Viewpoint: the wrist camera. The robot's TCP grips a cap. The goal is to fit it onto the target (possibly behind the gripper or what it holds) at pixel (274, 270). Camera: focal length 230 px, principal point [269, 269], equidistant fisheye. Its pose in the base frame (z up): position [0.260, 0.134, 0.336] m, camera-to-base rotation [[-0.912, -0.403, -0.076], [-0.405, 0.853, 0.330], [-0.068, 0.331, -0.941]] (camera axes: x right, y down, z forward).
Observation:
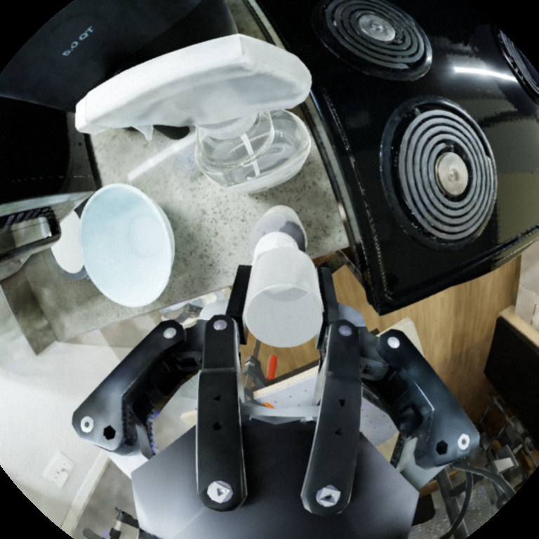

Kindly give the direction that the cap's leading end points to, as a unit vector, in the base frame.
[0.03, -0.07, -1.00]

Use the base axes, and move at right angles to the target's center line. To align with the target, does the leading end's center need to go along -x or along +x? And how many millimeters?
+x, 6.2 mm
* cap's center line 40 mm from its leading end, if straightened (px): [284, 311]

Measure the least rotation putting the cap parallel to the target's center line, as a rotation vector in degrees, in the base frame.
[4, 2, 0]
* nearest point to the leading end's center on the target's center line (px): [274, 273]

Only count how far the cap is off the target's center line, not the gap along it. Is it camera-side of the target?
No.
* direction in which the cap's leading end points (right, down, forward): [0.07, -0.41, 0.91]
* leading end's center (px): [284, 276]

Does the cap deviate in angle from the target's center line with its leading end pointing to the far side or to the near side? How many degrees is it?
near side, 4.6 degrees

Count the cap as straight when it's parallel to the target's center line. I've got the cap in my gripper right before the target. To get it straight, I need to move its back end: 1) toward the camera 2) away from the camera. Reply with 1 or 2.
1
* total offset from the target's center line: 6.2 mm
